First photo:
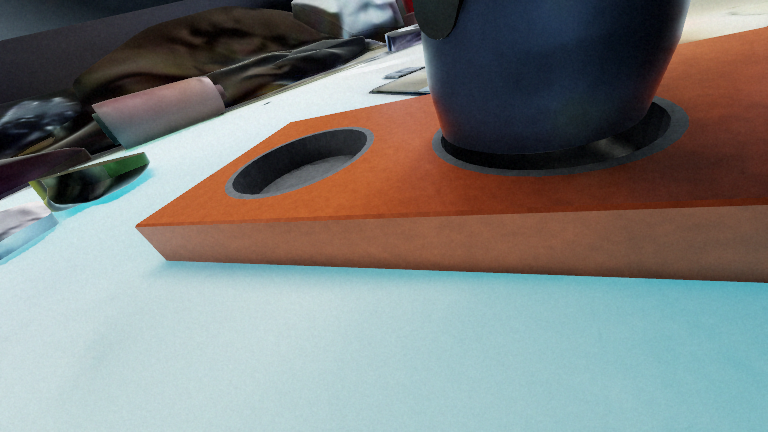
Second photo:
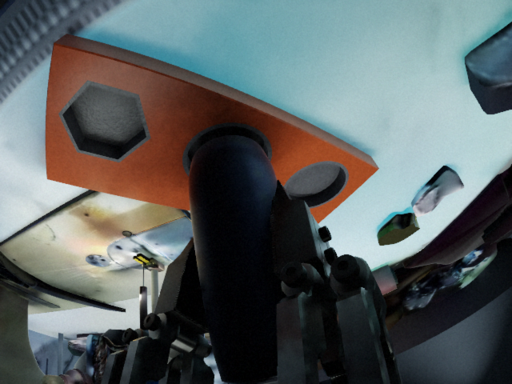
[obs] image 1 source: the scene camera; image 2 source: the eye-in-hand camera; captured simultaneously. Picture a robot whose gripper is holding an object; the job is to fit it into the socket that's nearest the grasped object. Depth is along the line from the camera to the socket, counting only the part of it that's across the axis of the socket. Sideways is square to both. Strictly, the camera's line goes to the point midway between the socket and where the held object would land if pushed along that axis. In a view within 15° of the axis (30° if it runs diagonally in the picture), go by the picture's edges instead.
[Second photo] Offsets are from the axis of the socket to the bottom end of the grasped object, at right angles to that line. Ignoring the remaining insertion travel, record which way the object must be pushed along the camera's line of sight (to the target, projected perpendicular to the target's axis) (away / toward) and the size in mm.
Toward, 2 mm

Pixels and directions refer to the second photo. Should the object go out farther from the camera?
No

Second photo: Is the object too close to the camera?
No.
